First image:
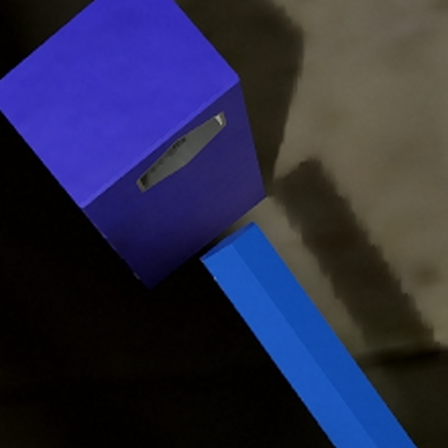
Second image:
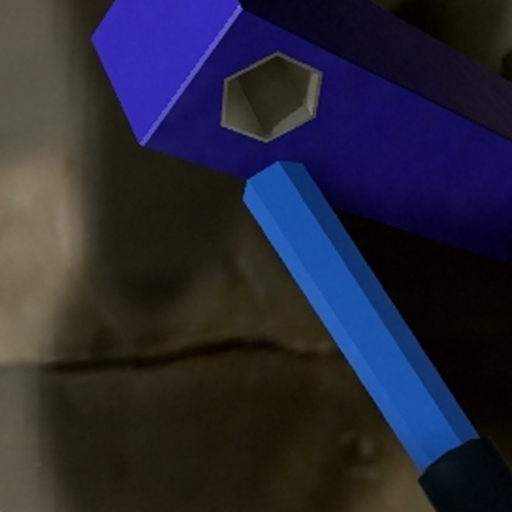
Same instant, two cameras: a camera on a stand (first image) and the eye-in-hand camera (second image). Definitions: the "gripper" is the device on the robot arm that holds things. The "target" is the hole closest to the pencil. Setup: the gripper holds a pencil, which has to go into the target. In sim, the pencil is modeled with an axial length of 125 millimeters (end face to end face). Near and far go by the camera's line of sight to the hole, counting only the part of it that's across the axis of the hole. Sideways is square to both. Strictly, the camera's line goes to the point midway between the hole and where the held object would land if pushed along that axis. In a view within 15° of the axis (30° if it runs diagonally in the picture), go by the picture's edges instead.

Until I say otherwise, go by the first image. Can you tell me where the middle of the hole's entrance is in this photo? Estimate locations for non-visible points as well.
(181, 152)
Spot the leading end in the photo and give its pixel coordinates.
(227, 241)
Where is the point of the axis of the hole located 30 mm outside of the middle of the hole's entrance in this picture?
(326, 325)
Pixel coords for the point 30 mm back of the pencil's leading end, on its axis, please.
(360, 426)
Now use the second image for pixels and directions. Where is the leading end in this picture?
(272, 181)
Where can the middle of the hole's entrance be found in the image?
(271, 99)
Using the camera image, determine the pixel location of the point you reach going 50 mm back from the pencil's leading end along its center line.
(473, 490)
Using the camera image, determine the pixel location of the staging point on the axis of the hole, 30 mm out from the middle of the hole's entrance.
(356, 266)
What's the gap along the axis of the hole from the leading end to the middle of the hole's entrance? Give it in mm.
13.9 mm
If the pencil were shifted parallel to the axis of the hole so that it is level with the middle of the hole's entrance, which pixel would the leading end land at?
(234, 104)
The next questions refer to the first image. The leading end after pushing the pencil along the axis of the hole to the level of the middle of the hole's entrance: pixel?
(160, 160)
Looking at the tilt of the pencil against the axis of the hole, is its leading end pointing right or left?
right
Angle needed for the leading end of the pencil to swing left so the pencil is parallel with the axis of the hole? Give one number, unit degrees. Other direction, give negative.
4
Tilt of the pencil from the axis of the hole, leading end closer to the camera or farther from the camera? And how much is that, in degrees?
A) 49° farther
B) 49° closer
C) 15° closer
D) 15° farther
C
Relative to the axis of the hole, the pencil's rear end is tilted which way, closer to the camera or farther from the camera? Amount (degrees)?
farther, 15°
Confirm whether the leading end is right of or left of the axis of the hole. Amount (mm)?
left, 2.7 mm
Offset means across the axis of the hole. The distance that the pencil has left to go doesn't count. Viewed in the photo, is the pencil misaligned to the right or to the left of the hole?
Left
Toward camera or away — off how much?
4.5 mm toward the camera.
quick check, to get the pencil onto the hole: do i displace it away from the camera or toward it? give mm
away from the camera, 4.5 mm
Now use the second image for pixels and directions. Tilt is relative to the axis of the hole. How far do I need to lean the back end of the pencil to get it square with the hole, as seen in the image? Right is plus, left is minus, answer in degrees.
-6°
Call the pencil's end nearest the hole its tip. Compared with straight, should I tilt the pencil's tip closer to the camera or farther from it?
Farther from the camera.
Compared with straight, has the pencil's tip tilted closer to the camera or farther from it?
Closer to the camera.
